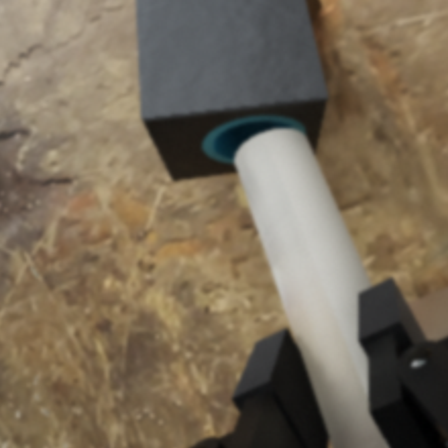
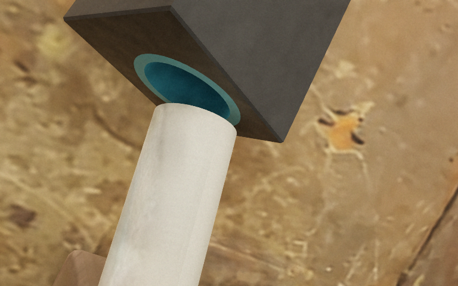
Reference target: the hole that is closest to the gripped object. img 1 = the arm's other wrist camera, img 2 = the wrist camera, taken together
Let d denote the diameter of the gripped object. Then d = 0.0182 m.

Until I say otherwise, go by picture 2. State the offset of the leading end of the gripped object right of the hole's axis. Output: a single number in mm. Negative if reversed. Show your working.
Leading end at [196, 121], hole at [187, 93]
Gap along the axis ≈ 4.9 mm
Pushed straight in, it lands at [206, 103]
Its miss has a component of 21.9 px right
Scale that way ≈ 4.63 px/mm
Offset = 21.9 / 4.63 = 4.7 mm
Final answer: 4.7
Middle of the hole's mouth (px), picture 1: [255, 141]
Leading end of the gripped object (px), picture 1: [271, 151]
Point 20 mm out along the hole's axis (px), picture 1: [266, 217]
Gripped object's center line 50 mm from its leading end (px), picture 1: [352, 361]
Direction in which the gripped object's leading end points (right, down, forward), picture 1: [-0.34, -0.80, 0.49]
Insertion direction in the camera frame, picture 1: [-0.18, -0.90, 0.39]
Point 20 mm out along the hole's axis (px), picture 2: [140, 172]
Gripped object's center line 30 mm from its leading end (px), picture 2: [155, 262]
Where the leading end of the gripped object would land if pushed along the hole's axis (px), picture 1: [268, 133]
